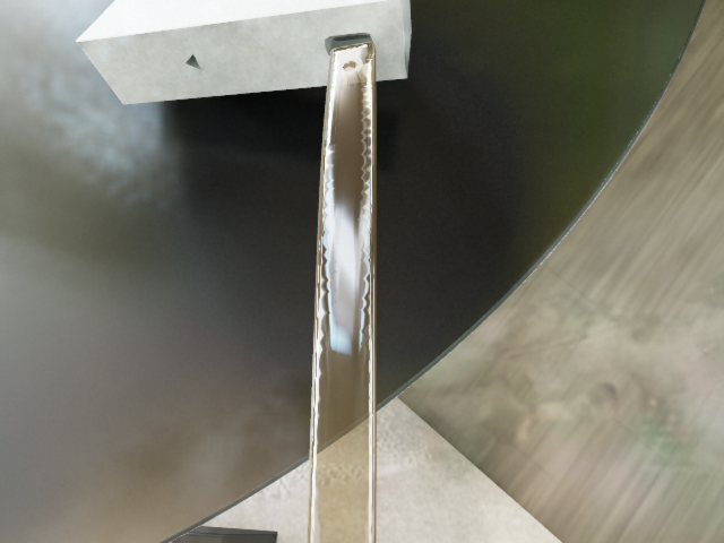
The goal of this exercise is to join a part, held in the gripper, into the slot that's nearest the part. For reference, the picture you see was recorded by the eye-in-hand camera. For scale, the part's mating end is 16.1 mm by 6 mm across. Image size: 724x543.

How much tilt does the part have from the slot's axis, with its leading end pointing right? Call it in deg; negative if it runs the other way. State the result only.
-7.0
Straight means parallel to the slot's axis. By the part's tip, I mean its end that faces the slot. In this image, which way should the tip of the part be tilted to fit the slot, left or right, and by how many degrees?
Right, 7.0 degrees
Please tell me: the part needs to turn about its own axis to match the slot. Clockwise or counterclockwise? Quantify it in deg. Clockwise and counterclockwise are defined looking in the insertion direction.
clockwise, 1.9°
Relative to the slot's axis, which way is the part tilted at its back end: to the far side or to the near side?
far side
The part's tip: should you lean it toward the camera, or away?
away
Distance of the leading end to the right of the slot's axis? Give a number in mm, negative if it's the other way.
1.8
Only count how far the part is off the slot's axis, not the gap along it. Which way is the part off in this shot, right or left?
It's off to the right.
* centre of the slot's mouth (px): [348, 44]
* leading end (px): [352, 50]
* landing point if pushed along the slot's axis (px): [353, 47]
